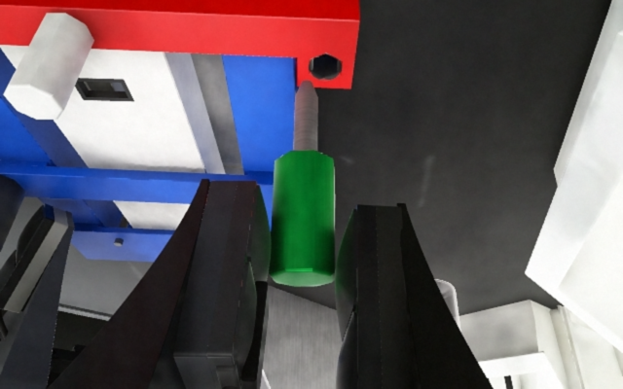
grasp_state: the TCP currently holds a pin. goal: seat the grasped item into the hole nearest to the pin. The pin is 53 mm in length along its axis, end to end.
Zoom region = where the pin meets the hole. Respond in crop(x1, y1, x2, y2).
crop(220, 0, 430, 210)
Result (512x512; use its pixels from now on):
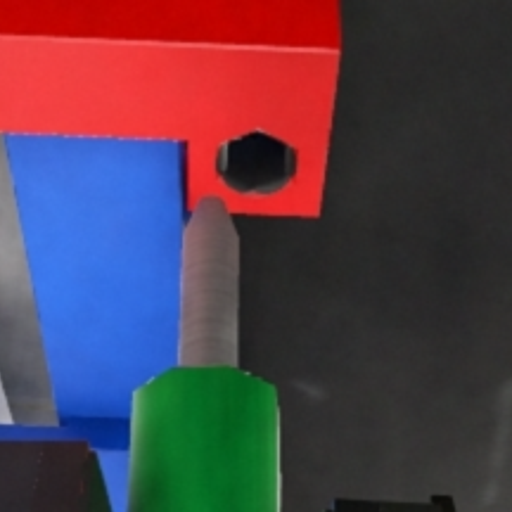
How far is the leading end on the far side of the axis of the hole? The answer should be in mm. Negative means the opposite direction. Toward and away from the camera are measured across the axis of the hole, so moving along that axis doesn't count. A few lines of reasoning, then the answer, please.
Leading end at (211, 201), hole at (256, 165)
Gap along the axis ≈ 8.9 mm
Pushed straight in, it lands at (214, 144)
Its miss has a component of 19.0 px towards the camera
Scale that way ≈ 6.72 px/mm
Offset = 19.0 / 6.72 = 2.8 mm
Answer: -2.8
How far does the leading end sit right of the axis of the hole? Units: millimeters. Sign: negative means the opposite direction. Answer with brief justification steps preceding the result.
Leading end at (211, 201), hole at (256, 165)
Gap along the axis ≈ 8.9 mm
Pushed straight in, it lands at (214, 144)
Its miss has a component of 42.2 px left
Scale that way ≈ 8.75 px/mm
Offset = 42.2 / 8.75 = 4.8 mm
Answer: -4.8
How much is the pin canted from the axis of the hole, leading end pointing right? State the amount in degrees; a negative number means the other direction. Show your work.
Leading end at (211, 201)
30 mm back along its center line: (206, 450)
If it were straight, that would be at (196, 430)
The difference has a component of 9.5 px right
At about 10.37 px/mm, that's 9.5 / 10.37 = 0.9 mm
Its tail end leans asin(0.9 / 30) = 2° that way, so its leading end points left
Answer: -2
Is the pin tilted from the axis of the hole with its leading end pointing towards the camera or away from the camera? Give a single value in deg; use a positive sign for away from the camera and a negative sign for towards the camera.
-7
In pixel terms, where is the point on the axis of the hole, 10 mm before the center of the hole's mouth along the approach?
(253, 229)
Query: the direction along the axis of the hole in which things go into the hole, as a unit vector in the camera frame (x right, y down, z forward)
[0.04, -0.85, 0.52]
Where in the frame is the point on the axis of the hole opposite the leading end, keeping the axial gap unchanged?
(254, 222)
